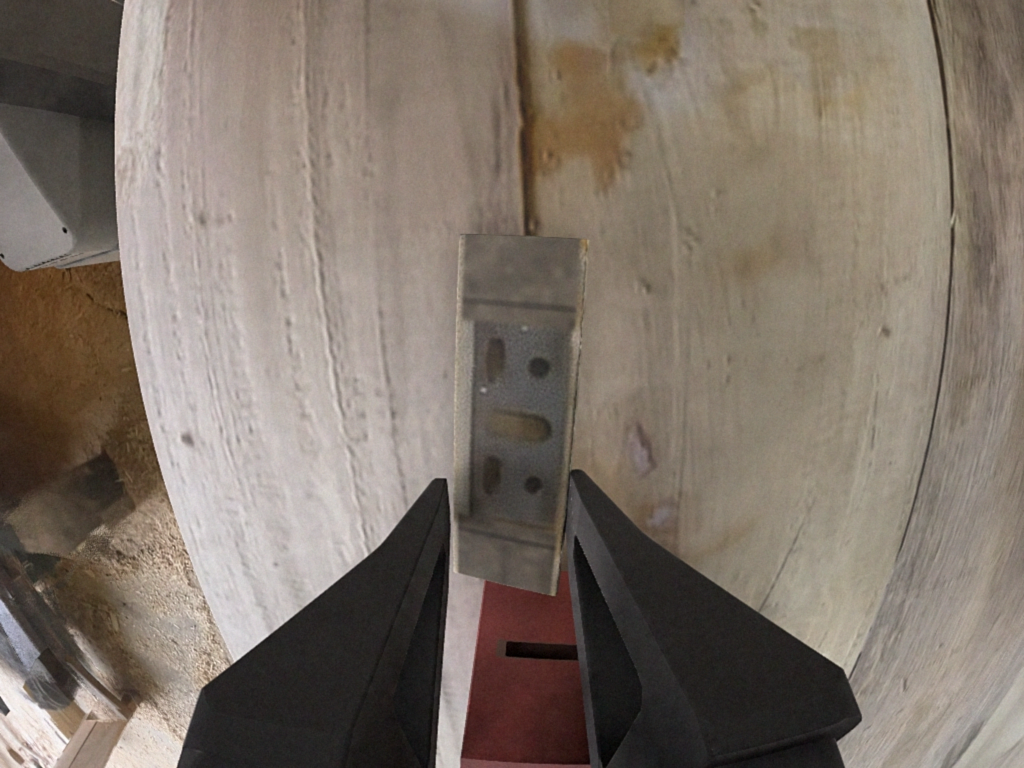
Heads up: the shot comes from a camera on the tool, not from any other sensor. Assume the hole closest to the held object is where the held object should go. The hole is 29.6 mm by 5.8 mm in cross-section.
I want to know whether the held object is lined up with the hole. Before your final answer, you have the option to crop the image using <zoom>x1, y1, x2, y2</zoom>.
<zoom>160, 70, 780, 690</zoom>
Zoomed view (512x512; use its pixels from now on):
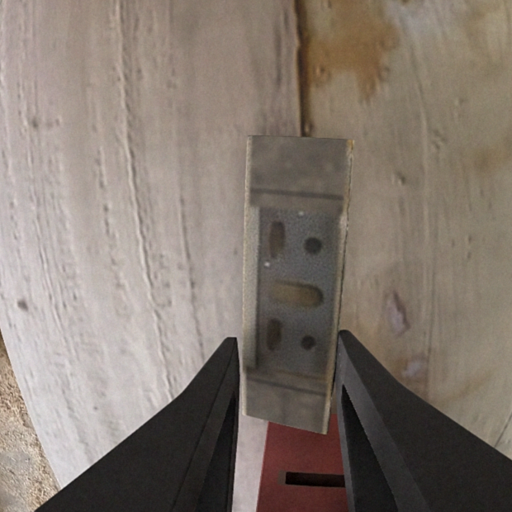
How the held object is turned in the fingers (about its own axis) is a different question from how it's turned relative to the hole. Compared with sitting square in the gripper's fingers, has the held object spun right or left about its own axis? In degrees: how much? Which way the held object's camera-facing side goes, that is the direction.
left, 20 degrees
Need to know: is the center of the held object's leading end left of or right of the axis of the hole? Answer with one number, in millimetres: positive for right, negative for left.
-17.1
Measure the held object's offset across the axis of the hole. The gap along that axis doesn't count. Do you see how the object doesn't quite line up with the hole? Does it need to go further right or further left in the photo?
It needs to go further right.
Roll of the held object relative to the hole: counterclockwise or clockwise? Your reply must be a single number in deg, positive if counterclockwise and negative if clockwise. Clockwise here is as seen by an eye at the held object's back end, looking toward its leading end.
-16
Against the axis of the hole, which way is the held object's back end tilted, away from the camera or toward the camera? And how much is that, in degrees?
away, 1 degree
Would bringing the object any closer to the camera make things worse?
No
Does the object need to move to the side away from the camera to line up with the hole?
No
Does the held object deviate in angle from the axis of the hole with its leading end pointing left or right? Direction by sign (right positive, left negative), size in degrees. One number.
2
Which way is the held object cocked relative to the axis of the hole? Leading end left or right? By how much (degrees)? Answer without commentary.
right, 2 degrees
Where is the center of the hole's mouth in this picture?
(333, 480)
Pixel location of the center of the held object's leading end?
(285, 422)
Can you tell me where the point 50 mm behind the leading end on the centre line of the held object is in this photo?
(293, 263)
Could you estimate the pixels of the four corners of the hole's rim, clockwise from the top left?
(285, 471), (379, 475), (381, 488), (285, 484)
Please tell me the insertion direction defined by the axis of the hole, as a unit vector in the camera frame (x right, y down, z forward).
[-0.07, 0.96, 0.27]
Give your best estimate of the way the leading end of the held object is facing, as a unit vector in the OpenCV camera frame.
[-0.05, 0.97, 0.26]
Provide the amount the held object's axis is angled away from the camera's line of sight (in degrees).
53 degrees
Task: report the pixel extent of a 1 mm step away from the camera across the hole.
2.2
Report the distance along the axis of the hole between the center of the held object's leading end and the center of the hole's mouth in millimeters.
15.6 mm
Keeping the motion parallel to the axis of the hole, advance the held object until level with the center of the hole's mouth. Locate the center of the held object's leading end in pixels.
(281, 459)
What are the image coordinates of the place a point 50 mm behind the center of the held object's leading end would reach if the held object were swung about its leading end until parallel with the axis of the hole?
(298, 264)
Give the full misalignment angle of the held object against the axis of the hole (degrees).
2 degrees
